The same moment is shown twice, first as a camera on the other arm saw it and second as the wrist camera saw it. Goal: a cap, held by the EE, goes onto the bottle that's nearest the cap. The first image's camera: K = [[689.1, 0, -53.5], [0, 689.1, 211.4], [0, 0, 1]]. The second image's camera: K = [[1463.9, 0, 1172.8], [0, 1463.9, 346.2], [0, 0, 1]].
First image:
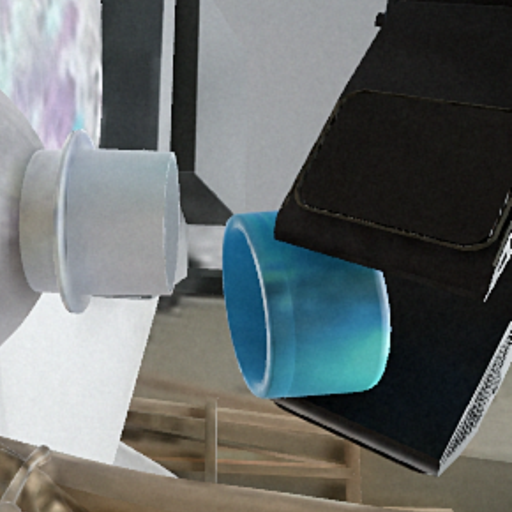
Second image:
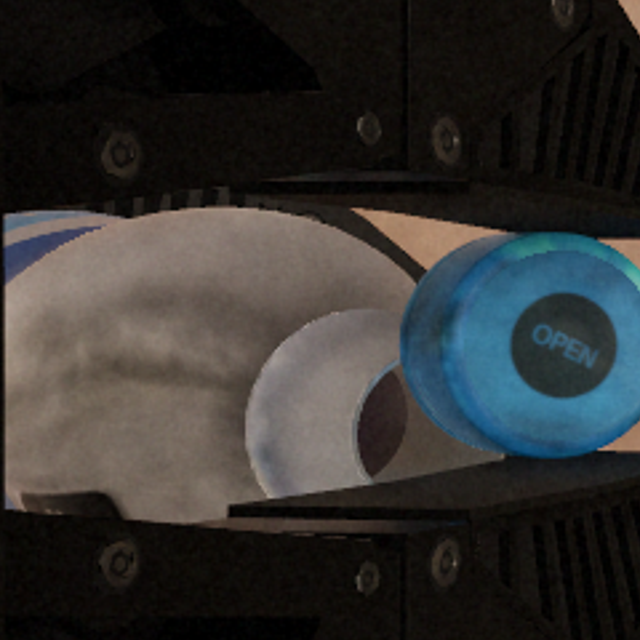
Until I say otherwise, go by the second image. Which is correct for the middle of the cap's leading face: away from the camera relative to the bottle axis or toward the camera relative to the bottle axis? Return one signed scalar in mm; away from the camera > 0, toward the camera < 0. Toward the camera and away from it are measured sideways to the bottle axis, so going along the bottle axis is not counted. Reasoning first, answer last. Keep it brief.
The second image: leading end at (517, 343), bottle at (432, 430)
The first image: leading end at (243, 304), bottle at (172, 223)
Let g be the gap along the axis, d the offset away from the second image's camera, and s the offset downward in the second image
s ≈ -13.3 mm
In the second image it looks 8.7 mm out along the axis: 0.55 g + 0.84 d + 0.04 s = 8.7
In the first image it looks 11.8 mm out along the axis: 0.99 g - 0.09 d - 0.05 s = 11.8
Solving: g = 11.6 mm, d = 3.4 mm
So: 3.4
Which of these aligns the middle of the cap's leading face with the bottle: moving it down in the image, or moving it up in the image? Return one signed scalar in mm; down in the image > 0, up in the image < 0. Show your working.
Leading end at (517, 343), bottle at (432, 430)
Gap along the axis ≈ 11.6 mm
Pushed straight on, it lands at (466, 340)
Its miss has a component of 92.9 px up in the image
Scale that way ≈ 7.0 px/mm
Offset = 92.9 / 7.0 = 13.3 mm
So: 13.3
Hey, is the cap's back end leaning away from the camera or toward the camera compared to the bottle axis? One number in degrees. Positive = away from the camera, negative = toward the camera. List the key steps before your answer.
If it were straight, the cap would be seen about 35° from end-on
It's seen about 20° from end-on
Its back end leans 35 - 20 = 15° toward the camera, so its leading end points away from the camera
So: -15
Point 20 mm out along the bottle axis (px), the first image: (301, 226)
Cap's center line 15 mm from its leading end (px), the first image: (338, 297)
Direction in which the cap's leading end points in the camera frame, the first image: [-0.98, 0.10, 0.17]
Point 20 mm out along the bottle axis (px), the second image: (521, 440)
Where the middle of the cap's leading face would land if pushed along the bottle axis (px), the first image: (172, 299)
